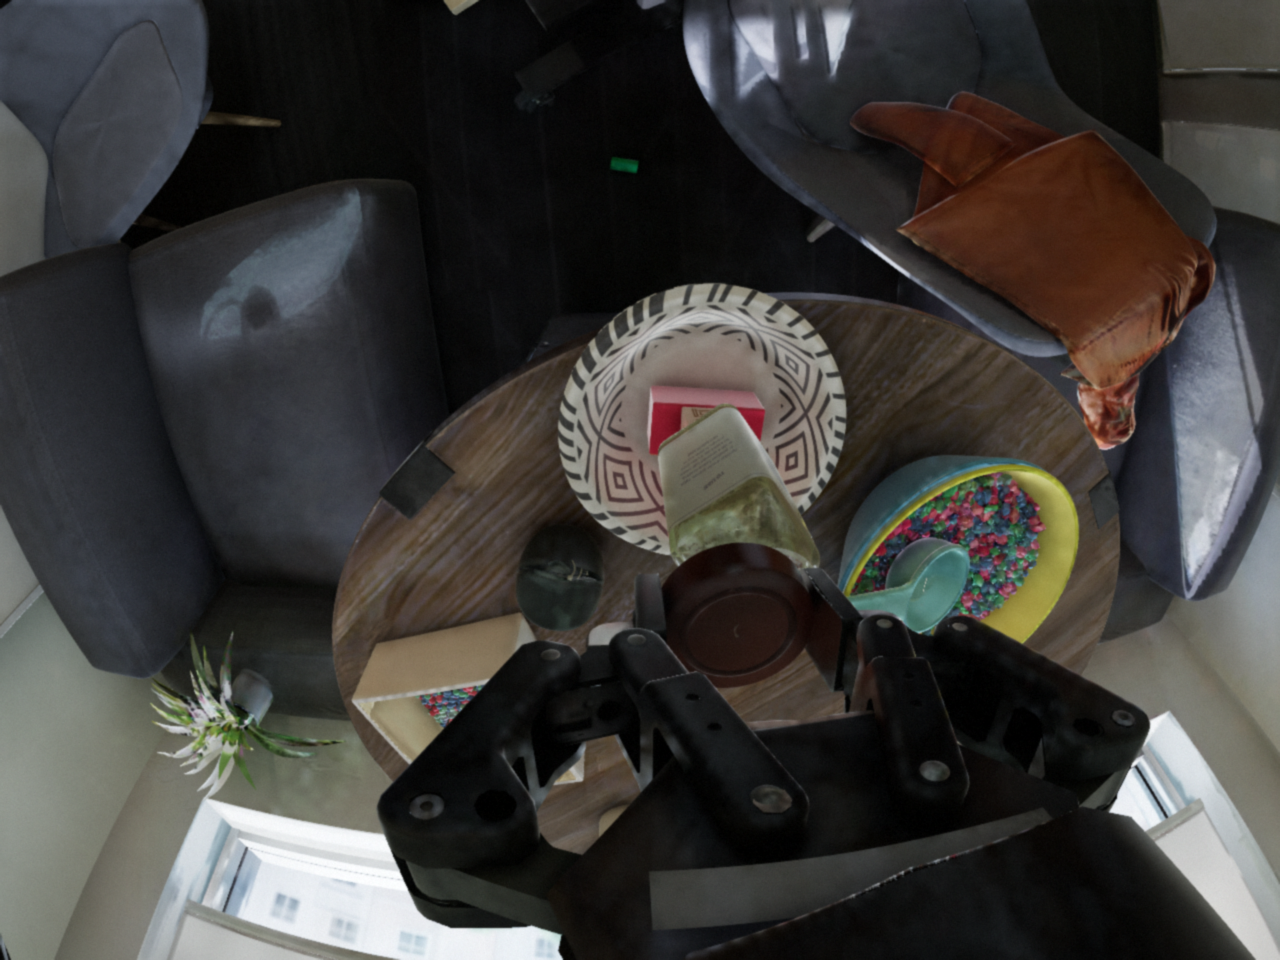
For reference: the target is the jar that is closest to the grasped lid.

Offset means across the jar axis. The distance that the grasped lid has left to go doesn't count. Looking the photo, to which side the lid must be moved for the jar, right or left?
Right
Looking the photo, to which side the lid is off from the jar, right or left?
Left
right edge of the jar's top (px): [818, 579]
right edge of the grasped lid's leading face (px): [804, 583]
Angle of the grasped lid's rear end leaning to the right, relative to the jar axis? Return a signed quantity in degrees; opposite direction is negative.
1
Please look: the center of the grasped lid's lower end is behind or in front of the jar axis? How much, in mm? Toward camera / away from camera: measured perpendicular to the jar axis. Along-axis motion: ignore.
9 mm in front
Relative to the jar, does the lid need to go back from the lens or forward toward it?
Back from the lens, 9 mm.
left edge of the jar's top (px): [702, 613]
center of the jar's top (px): [760, 597]
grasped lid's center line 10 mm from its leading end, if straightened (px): [736, 629]
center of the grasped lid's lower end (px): [731, 606]
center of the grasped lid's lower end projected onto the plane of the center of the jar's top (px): [725, 583]
